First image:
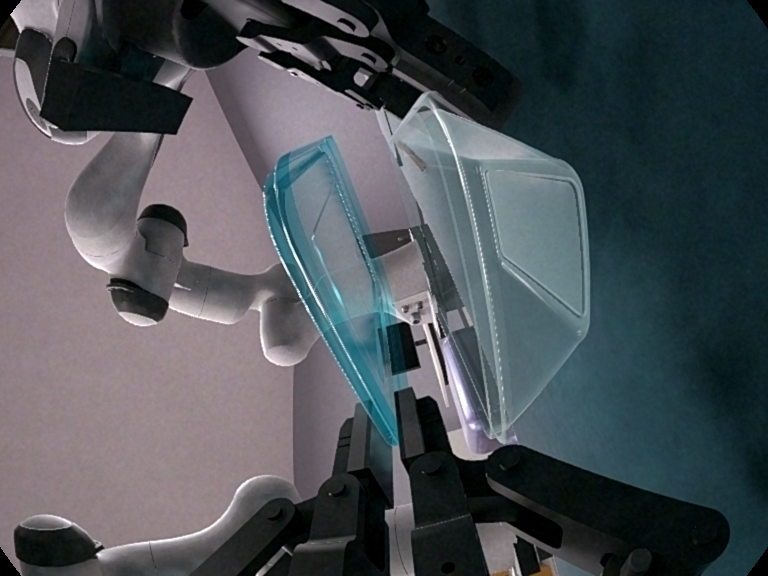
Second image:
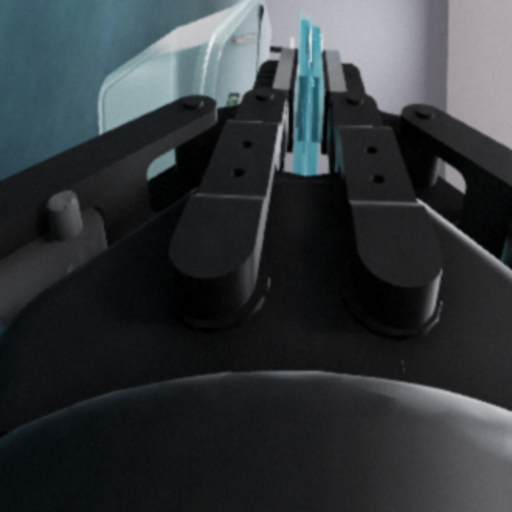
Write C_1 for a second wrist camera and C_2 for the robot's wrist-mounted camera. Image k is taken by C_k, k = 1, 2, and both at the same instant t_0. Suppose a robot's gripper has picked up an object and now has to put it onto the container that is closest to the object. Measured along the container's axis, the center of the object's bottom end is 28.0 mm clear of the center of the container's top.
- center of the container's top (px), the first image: (429,253)
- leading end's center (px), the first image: (367,264)
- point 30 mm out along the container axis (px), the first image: (364,272)
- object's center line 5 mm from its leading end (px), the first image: (357,268)
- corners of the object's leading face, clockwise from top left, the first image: (267,160), (333,133), (392,290), (425,475)
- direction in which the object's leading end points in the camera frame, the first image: [0.95, -0.31, -0.10]
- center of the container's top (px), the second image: (240,118)
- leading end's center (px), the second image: (294,121)
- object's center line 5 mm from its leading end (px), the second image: (304,122)
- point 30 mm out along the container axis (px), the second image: (298,123)
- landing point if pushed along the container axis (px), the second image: (241,117)
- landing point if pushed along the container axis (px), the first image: (426,247)

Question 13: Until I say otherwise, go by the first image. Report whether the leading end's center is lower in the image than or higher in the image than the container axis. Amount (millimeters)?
higher, 3 mm

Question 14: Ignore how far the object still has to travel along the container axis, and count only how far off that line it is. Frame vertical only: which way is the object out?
Toward the top

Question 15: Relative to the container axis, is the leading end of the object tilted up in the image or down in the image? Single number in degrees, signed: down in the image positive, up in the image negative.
-1.8

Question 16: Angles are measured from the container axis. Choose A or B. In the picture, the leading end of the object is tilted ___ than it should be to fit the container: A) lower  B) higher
B

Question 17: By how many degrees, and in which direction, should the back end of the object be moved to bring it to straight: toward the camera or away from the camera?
1.6°, toward the camera

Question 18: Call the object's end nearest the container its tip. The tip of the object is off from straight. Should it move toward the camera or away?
away

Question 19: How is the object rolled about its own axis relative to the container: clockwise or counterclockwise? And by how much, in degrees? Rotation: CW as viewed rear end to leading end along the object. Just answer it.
clockwise, 7.9°

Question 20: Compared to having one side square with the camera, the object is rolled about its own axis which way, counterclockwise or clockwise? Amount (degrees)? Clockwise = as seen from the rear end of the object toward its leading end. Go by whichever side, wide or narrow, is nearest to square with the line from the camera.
clockwise, 24.4°

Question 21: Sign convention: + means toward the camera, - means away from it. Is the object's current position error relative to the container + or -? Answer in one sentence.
The error is -.

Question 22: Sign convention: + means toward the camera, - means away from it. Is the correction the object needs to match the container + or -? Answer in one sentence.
The correction is +.

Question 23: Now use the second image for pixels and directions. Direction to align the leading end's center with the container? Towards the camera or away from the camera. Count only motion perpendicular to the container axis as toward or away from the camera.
towards

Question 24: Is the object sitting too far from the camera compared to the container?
Yes
